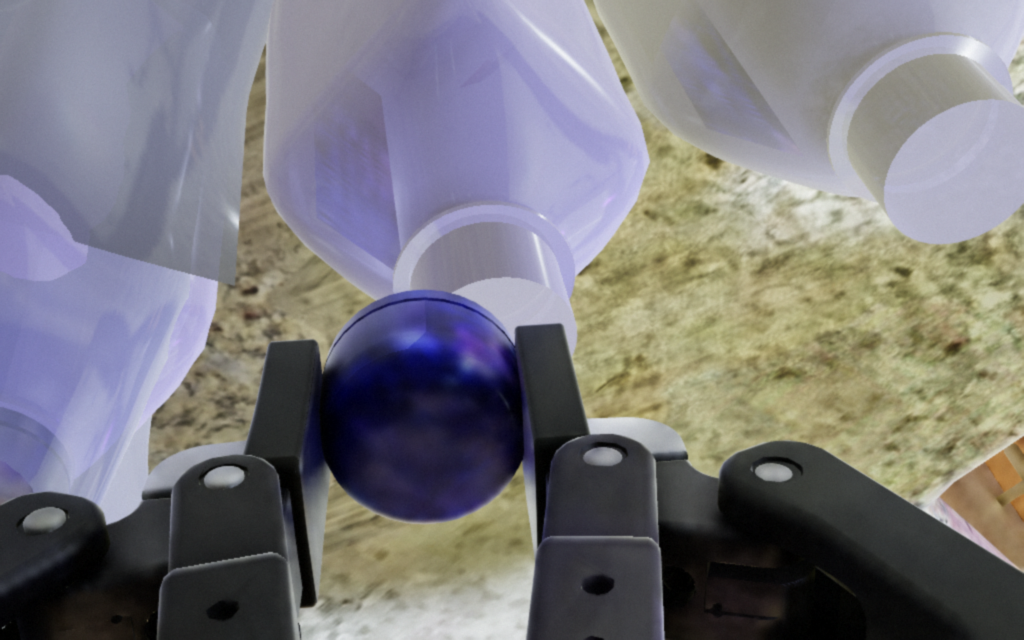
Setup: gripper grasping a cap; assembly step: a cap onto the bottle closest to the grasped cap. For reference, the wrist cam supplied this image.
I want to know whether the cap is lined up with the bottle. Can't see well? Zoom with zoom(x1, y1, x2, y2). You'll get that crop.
zoom(230, 140, 730, 640)
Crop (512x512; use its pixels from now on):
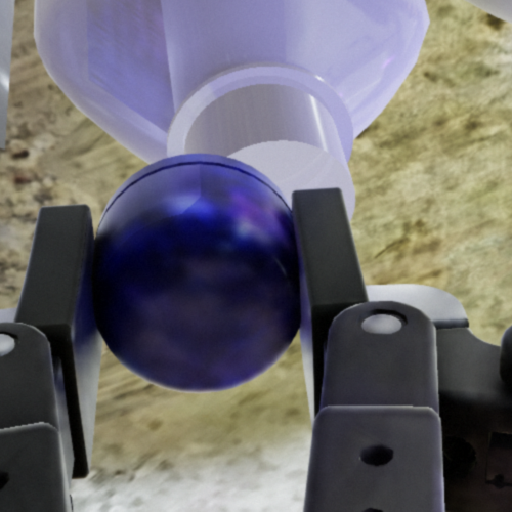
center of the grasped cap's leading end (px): (198, 247)
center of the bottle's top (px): (274, 208)
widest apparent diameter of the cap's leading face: 205 px
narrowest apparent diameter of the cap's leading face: 181 px
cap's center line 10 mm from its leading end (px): (199, 278)
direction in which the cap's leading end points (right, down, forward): [-0.07, -0.40, 0.91]
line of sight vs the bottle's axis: 39 degrees
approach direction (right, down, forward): [-0.14, -0.60, 0.79]
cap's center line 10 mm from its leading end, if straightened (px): (204, 291)
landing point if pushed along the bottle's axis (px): (194, 210)

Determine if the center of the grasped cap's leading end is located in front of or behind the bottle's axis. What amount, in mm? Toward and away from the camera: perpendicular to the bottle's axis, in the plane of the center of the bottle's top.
2 mm in front

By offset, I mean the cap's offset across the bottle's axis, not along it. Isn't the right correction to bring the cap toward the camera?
No

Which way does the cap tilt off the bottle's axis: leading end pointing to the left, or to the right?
right

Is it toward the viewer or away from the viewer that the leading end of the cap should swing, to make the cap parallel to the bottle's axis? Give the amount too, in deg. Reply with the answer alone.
14 degrees toward

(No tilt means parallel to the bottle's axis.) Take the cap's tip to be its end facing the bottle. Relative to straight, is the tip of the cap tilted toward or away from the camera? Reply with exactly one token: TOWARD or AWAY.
AWAY

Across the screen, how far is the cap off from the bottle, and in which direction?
13 mm to the left

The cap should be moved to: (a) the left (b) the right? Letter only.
b
